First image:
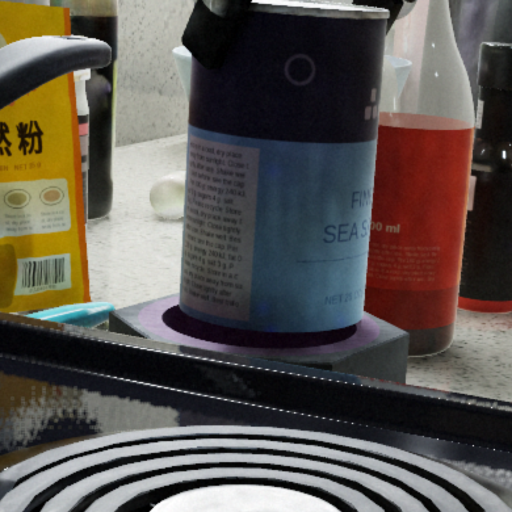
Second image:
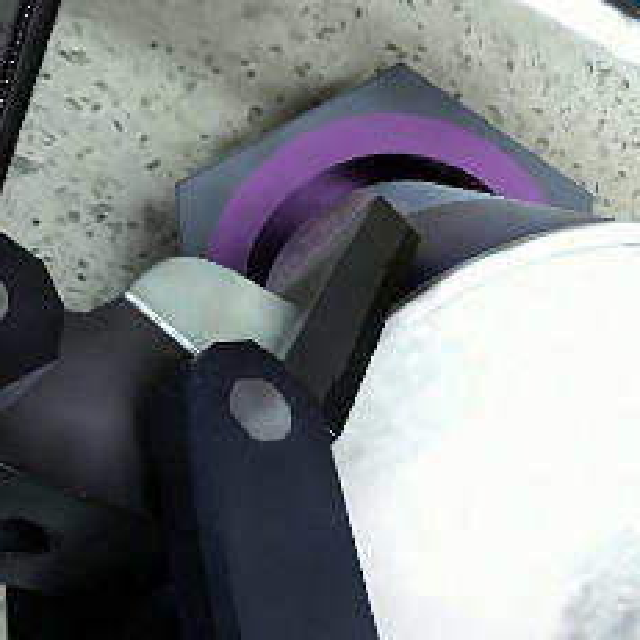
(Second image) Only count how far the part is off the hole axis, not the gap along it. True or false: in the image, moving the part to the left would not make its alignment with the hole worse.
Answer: True
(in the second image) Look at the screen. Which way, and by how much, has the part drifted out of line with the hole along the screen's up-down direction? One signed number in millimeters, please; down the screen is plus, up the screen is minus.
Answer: +4.9 mm
